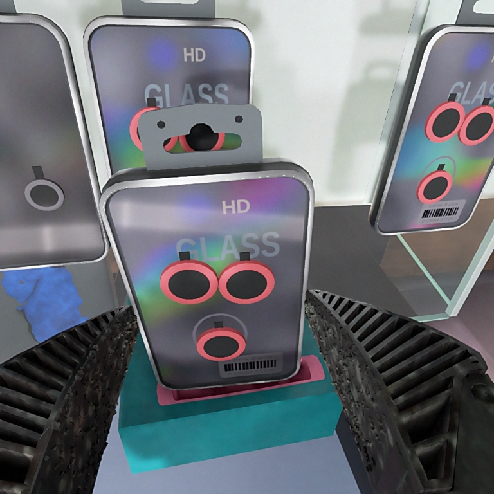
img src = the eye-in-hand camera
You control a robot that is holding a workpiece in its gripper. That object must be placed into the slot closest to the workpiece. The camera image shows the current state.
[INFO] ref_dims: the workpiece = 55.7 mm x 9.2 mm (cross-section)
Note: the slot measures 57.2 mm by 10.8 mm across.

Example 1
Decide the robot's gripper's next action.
Tilt the workpiece's tail end 4.4 degrees to the right and 2.2 degrees away from the viewer, pivoting on its leading end. Twist it 7.0 degrees anticlockwise, as seen from its tail end. Shift the workpiece 5 mm to the right and 1 mm away from the viewer. Then slide it straight in.
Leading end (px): [229, 377]
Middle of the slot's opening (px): [242, 379]
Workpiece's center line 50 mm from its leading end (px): [219, 289]
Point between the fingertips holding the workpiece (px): [219, 276]
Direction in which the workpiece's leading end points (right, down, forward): [0.04, 0.78, 0.63]
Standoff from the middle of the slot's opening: 3 mm
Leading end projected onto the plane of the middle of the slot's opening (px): [229, 381]
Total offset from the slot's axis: 5 mm
